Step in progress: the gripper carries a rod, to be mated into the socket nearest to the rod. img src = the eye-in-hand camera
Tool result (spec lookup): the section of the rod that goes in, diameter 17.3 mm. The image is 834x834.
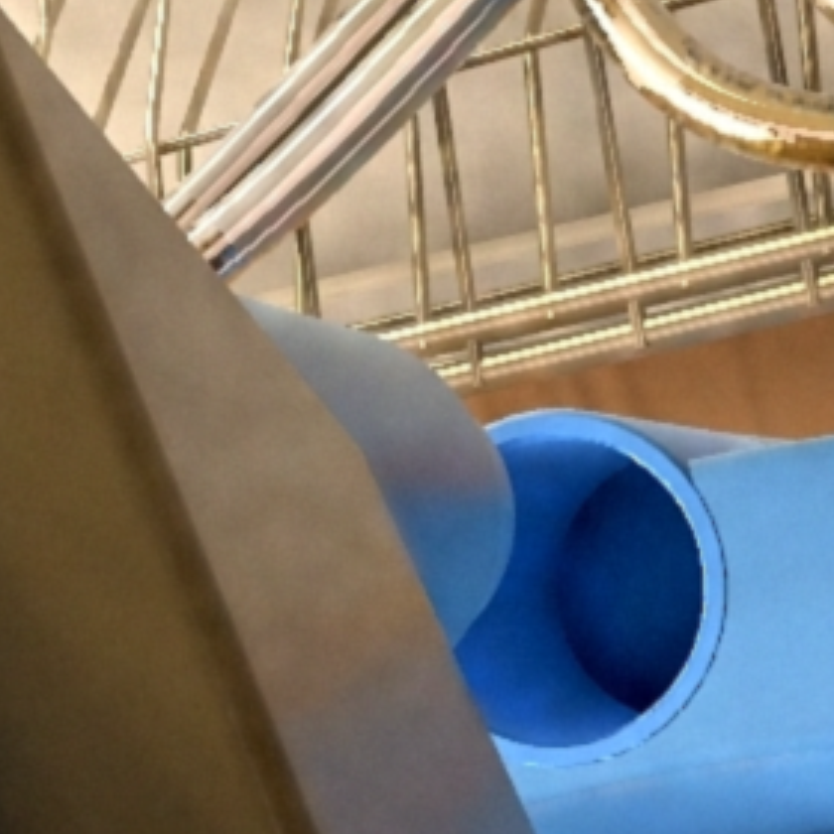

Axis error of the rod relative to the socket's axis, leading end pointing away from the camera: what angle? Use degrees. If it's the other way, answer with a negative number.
13
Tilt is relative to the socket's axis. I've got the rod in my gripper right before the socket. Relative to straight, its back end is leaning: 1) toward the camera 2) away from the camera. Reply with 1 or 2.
1
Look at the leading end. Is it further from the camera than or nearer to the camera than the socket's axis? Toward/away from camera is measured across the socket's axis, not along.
Further
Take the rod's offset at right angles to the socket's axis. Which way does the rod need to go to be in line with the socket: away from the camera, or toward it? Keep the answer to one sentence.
It needs to go toward the camera.
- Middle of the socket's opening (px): [550, 590]
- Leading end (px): [370, 519]
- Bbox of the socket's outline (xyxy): [407, 436, 702, 743]
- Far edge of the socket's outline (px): [406, 590]
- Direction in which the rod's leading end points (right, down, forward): [0.36, -0.05, 0.93]
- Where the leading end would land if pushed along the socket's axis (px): [477, 522]
